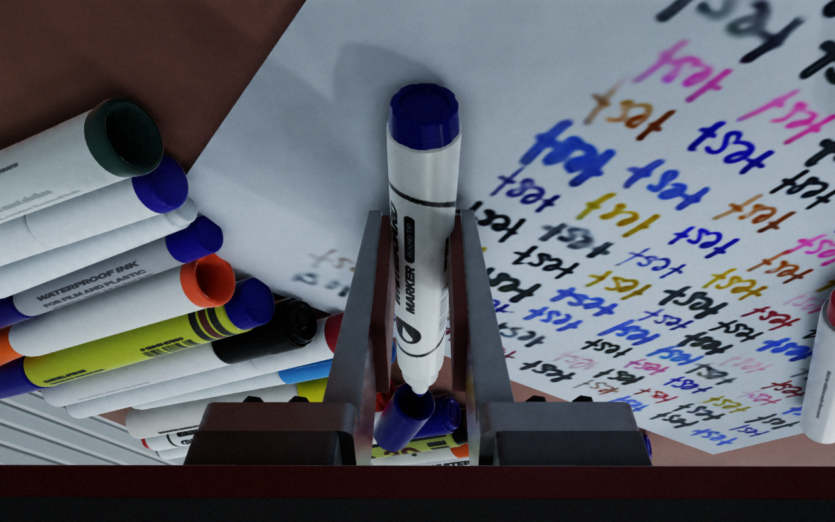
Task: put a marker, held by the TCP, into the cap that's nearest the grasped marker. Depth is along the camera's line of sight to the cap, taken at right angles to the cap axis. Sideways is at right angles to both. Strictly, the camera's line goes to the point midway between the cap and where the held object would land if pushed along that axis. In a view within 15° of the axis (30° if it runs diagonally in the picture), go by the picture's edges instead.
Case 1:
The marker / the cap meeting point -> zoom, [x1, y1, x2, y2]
[360, 370, 460, 470]
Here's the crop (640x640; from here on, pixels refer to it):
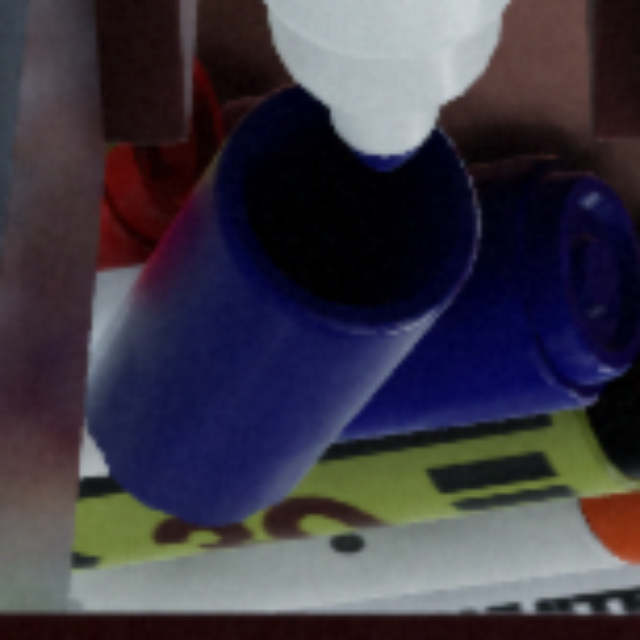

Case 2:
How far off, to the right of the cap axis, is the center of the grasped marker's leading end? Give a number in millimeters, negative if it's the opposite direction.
0.1

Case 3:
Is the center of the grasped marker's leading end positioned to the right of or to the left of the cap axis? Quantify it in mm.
Right, 0.1 mm

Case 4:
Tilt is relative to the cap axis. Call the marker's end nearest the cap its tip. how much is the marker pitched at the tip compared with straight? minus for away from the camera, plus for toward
-10°

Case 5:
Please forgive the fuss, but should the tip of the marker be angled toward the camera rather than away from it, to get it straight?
Yes

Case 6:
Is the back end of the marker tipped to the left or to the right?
left

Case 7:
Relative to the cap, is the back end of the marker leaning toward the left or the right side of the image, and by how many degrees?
Toward the left side, 15 degrees
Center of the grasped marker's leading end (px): (383, 160)
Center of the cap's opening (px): (352, 199)
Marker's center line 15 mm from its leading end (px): (385, 37)
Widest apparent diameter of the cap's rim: 231 px
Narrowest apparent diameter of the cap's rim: 197 px
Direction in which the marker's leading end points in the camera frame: [0.00, 0.62, 0.79]
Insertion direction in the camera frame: [-0.32, 0.59, 0.74]
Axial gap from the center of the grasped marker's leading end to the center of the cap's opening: 5.3 mm
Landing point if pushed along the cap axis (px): (354, 199)
